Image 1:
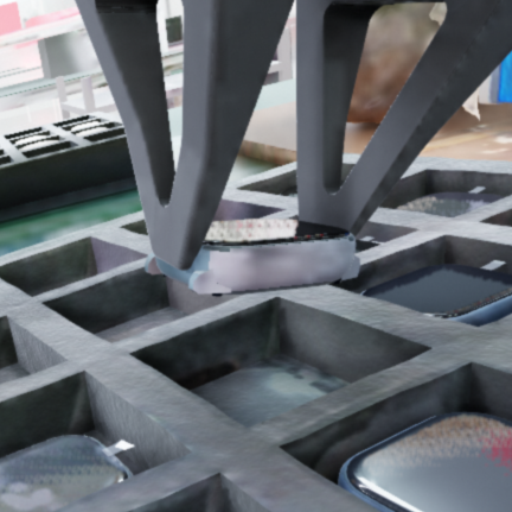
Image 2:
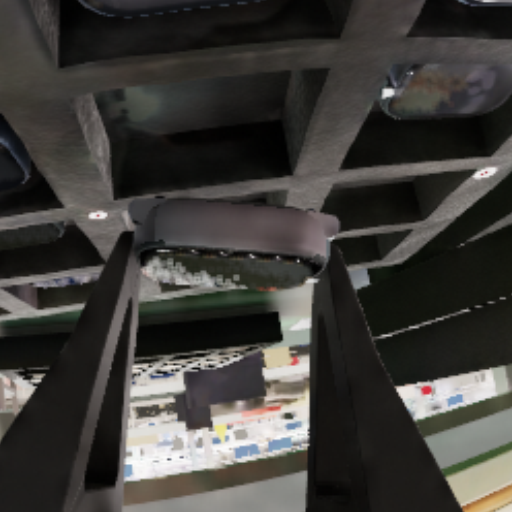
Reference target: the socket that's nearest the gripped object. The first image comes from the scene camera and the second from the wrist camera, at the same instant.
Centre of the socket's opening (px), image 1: (265, 351)
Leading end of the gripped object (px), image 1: (247, 282)
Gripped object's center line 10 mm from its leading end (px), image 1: (250, 244)
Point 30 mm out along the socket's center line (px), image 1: (258, 250)
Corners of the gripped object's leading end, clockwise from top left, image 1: (155, 277), (273, 265), (350, 287), (215, 302)
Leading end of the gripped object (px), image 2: (230, 218)
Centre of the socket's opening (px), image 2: (201, 142)
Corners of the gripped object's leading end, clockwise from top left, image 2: (150, 188), (323, 203), (293, 242), (155, 231)
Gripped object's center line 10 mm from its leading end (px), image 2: (228, 257)
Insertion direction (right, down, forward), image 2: [-0.16, -0.95, 0.27]
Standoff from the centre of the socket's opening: 22.4 mm
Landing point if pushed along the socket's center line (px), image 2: (218, 140)
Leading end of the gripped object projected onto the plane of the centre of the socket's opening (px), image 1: (253, 356)
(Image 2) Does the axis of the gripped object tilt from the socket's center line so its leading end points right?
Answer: Yes
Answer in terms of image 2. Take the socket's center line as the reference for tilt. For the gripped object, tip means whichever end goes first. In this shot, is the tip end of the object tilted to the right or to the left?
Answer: It's tilted to the right.
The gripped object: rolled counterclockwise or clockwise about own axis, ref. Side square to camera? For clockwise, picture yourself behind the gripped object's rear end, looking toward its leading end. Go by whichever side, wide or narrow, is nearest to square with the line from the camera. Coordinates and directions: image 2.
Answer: Clockwise
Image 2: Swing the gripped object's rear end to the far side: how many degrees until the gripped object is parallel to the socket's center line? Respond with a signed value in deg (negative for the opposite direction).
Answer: 0
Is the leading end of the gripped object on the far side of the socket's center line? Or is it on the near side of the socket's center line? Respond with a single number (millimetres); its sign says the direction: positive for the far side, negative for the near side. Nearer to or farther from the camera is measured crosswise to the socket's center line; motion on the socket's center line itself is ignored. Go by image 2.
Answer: 0.1
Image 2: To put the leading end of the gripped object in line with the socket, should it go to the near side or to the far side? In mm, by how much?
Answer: Near side, 0.1 mm
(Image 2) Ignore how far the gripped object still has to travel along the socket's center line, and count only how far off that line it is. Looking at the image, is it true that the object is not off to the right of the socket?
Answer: No
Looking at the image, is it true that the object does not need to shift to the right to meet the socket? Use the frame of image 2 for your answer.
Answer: Yes
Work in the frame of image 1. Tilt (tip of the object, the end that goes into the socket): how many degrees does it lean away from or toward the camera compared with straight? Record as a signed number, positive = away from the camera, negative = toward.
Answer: -8°
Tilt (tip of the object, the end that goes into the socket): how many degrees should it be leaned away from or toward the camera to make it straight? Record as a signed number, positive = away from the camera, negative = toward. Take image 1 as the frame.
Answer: 8°
